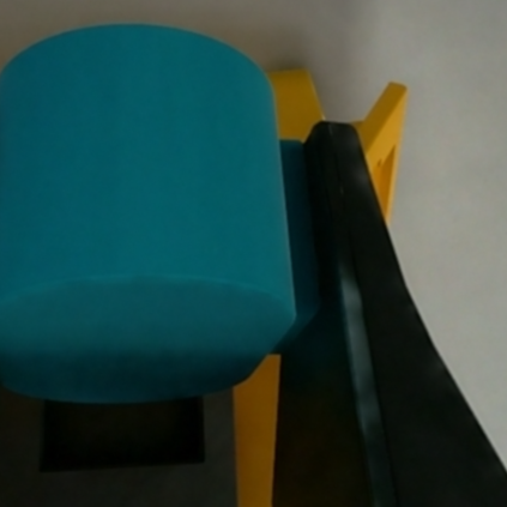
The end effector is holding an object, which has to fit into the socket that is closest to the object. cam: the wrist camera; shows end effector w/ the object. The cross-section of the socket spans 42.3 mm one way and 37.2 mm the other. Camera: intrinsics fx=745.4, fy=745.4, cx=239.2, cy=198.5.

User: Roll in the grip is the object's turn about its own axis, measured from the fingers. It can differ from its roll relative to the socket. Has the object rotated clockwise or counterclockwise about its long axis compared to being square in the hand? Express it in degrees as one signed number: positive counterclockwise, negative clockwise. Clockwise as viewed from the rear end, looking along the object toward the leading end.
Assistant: +0.9
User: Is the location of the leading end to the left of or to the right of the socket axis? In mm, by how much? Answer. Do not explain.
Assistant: Left, 1.2 mm
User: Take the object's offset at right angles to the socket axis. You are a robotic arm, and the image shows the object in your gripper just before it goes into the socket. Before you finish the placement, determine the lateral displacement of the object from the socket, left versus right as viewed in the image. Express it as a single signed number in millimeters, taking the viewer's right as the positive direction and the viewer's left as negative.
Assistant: -1.2 mm
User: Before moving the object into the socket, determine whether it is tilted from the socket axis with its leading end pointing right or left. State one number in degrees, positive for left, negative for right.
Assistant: +0.4
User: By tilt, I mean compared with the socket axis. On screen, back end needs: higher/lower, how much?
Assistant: Lower, 11.1°
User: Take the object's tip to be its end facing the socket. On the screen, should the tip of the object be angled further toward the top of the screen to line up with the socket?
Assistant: Yes
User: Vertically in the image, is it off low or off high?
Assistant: High
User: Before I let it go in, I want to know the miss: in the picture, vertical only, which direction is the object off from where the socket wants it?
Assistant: Up
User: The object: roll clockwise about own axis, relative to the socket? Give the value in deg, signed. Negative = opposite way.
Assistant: +0.9
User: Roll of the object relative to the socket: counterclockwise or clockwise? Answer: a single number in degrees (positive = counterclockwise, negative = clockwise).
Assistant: -0.9
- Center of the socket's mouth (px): [123, 393]
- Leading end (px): [125, 315]
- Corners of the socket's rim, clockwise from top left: [42, 324], [200, 320], [205, 462], [38, 472]
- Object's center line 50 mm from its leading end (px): [139, 195]
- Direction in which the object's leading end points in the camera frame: [-0.17, 0.44, 0.88]
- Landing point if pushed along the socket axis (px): [120, 342]
